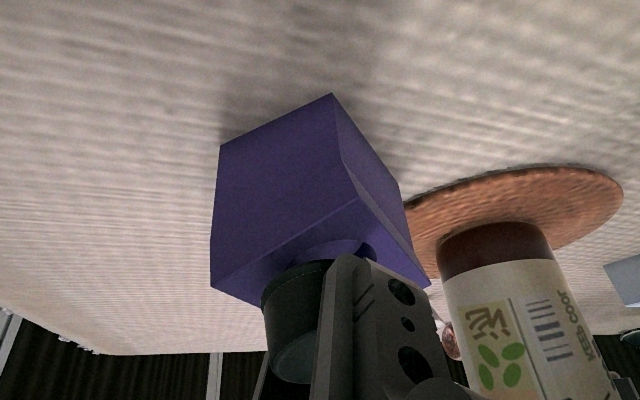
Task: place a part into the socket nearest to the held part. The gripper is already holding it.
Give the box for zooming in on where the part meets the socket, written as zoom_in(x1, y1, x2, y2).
zoom_in(140, 90, 440, 390)
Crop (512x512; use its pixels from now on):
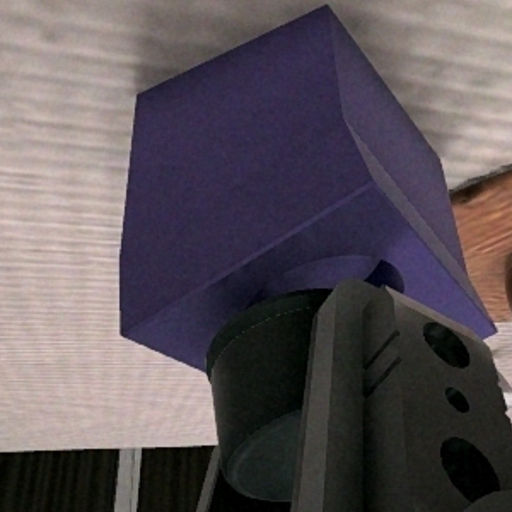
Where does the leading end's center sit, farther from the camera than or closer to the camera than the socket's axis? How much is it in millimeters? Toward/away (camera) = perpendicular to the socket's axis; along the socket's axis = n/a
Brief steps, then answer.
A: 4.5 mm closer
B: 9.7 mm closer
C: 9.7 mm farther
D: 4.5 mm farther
Leading end at [296, 349], socket at [324, 309]
Gap along the axis ≈ 8.4 mm
Pushed straight in, it lands at [285, 307]
Its miss has a component of 13.4 px closer to the camera
Scale that way ≈ 3.0 px/mm
Offset = 13.4 / 3.0 = 4.5 mm
Answer: A
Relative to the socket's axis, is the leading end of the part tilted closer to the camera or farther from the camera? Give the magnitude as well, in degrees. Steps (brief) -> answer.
Leading end at [296, 349]
10 mm back along its center line: [311, 405]
If it were straight, that would be at [311, 408]
The difference has a component of 2.7 px closer to the camera
At about 2.71 px/mm, that's 2.7 / 2.71 = 1.0 mm
Its back end leans asin(1.0 / 10) = 6° that way, so its leading end points farther from the camera
Answer: 6° farther
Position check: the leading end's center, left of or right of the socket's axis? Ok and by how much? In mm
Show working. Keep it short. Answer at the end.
Leading end at [296, 349], socket at [324, 309]
Gap along the axis ≈ 8.4 mm
Pushed straight in, it lands at [285, 307]
Its miss has a component of 37.4 px left
Scale that way ≈ 5.62 px/mm
Offset = 37.4 / 5.62 = 6.7 mm
Answer: 6.7 mm left
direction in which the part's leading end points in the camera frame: [-0.24, -0.62, 0.75]
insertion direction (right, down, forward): [-0.24, -0.69, 0.68]
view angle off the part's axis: 56°
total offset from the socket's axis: 8.0 mm
